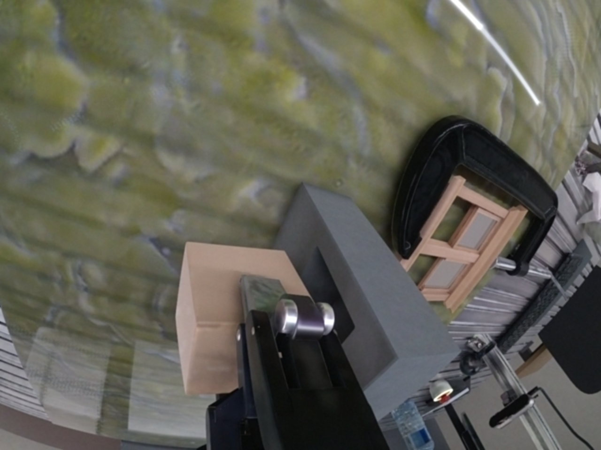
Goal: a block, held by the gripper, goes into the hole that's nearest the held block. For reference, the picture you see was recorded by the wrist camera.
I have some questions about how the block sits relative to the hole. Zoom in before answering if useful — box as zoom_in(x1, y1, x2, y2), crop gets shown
zoom_in(140, 140, 410, 410)
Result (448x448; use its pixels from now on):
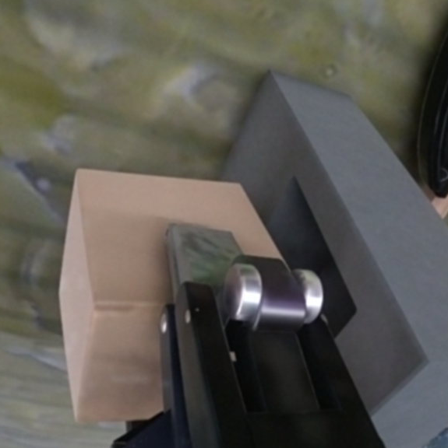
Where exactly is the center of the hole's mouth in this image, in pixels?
[279, 298]
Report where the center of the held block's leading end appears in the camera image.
[242, 297]
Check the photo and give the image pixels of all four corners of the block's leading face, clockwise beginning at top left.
[240, 182], [308, 299], [244, 409], [198, 295]
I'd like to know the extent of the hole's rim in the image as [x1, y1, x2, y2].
[230, 174, 357, 419]
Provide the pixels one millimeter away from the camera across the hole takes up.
1.4
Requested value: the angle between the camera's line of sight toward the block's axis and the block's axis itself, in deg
63
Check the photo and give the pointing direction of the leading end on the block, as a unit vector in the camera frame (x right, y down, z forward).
[0.87, 0.11, 0.48]
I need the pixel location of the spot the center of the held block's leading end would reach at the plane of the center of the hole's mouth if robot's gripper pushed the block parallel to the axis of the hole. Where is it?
[259, 298]
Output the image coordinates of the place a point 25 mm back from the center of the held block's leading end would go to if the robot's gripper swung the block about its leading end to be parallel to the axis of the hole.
[175, 289]
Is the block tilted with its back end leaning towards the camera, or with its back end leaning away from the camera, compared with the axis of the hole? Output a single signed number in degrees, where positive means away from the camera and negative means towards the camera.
-2
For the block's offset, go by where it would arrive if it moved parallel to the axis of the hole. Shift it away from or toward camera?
Toward
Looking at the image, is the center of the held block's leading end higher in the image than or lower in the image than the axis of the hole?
lower
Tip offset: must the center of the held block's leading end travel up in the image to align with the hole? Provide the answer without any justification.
yes
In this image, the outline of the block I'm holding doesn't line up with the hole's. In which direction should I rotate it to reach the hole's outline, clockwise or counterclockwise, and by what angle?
Clockwise, 4°.
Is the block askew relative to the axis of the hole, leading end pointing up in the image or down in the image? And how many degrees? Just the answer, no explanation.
7° up
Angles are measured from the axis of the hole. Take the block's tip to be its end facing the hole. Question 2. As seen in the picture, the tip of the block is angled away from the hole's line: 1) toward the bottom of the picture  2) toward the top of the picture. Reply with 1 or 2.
2
